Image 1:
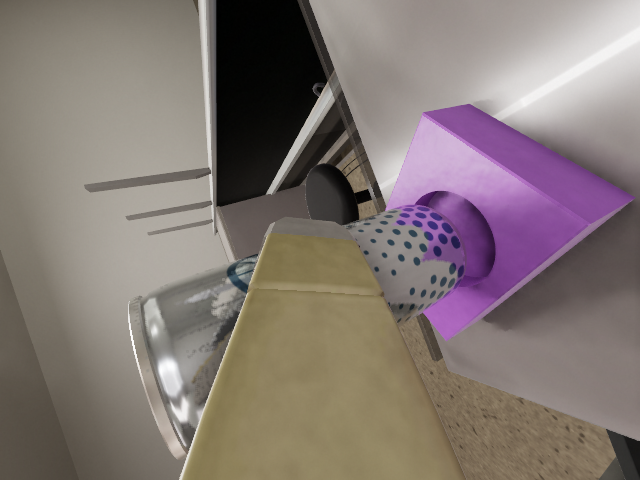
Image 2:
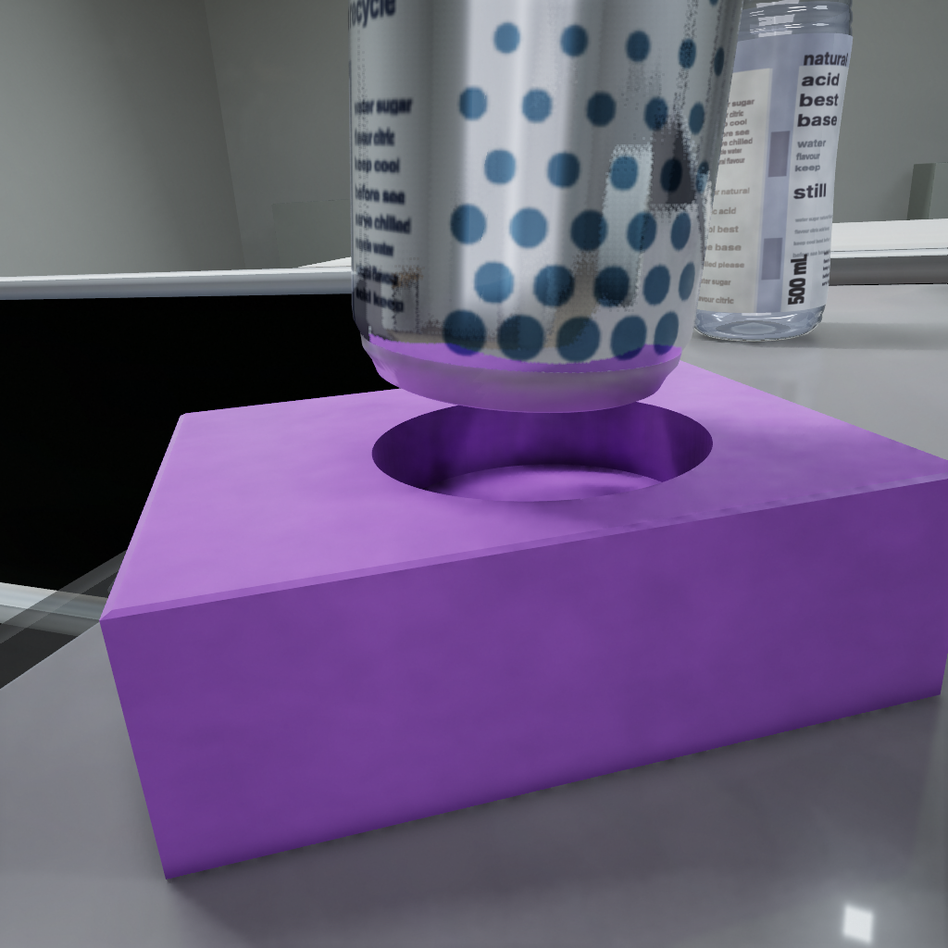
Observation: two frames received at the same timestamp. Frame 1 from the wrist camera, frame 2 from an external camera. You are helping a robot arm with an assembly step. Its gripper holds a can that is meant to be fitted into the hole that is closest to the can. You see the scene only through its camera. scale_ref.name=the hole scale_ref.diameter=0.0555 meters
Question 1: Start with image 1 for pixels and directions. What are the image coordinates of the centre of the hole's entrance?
(445, 239)
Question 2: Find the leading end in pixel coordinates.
(427, 247)
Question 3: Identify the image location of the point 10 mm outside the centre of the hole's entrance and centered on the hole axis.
(432, 245)
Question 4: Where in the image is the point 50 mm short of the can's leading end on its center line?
(357, 280)
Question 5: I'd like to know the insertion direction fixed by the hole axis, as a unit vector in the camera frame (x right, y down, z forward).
[0.87, -0.31, 0.38]
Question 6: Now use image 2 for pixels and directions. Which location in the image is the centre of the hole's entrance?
(538, 437)
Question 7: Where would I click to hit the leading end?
(517, 373)
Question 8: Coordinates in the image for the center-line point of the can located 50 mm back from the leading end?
(541, 21)
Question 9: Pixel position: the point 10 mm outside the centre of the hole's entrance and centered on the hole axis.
(537, 379)
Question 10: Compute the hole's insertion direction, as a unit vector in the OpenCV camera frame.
[0.06, 0.94, 0.34]
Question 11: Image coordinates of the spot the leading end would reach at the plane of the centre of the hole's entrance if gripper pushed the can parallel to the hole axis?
(519, 437)
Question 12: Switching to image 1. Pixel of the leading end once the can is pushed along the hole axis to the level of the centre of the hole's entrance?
(441, 241)
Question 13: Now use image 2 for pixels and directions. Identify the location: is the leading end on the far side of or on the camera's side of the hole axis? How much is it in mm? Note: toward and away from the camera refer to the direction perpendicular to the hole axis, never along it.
Far side, 0.4 mm
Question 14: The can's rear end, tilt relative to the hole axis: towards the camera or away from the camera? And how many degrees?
Towards, 1 degree
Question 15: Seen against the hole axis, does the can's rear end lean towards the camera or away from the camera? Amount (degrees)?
Towards, 1 degree
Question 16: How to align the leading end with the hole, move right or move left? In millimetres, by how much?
Right, 3.1 mm
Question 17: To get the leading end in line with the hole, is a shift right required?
Yes
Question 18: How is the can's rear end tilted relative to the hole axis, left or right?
Right
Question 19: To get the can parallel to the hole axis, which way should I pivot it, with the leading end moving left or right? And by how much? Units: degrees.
Right, 6 degrees
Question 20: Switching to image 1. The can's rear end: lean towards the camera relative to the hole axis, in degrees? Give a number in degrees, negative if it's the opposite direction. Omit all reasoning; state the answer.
6
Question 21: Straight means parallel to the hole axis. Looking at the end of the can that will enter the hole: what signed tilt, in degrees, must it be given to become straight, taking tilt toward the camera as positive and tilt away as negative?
6°
